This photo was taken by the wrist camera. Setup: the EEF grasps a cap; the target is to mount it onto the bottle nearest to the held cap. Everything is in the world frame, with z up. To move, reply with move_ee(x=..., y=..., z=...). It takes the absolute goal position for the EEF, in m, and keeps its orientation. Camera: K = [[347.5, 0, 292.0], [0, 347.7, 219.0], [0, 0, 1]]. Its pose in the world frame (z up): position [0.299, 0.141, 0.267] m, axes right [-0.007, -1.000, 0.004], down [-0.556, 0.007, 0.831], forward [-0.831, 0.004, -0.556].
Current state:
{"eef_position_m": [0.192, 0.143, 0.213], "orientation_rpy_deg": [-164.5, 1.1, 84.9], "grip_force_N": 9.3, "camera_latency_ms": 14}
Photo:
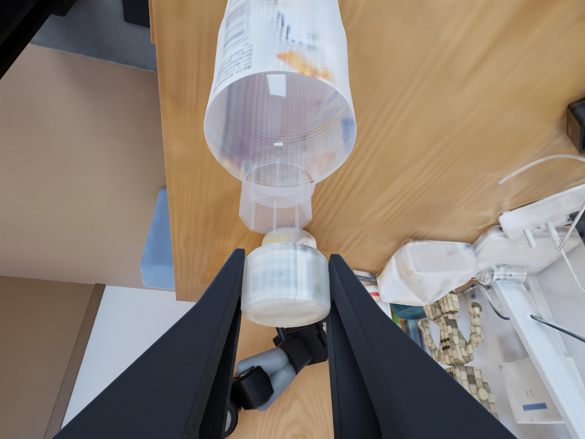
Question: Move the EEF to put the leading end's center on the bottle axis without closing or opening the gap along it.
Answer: move_ee(x=0.206, y=0.146, z=0.213)
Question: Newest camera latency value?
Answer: 14 ms
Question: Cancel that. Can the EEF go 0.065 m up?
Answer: move_ee(x=0.192, y=0.143, z=0.278)
